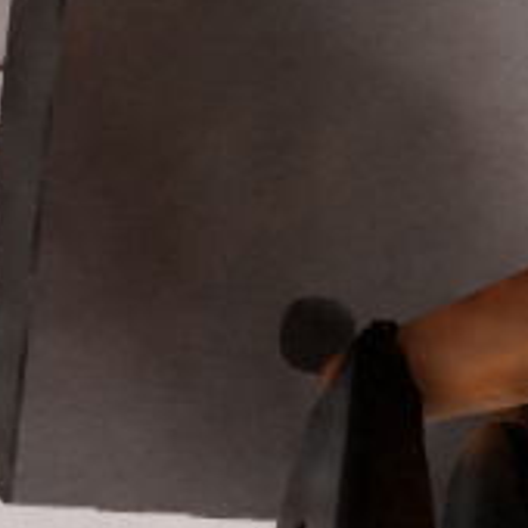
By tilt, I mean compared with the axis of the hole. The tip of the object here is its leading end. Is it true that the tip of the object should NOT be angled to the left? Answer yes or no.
no

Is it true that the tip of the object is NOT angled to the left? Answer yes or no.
yes

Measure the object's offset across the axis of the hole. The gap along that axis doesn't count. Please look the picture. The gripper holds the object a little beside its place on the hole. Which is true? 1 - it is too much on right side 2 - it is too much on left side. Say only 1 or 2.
2

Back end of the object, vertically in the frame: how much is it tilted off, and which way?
8°, up

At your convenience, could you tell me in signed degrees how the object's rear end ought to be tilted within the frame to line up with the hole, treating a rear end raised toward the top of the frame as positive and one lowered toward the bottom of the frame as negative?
-8°

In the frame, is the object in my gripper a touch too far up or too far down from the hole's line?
down

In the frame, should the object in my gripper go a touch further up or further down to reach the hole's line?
up

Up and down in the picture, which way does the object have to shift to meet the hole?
Up
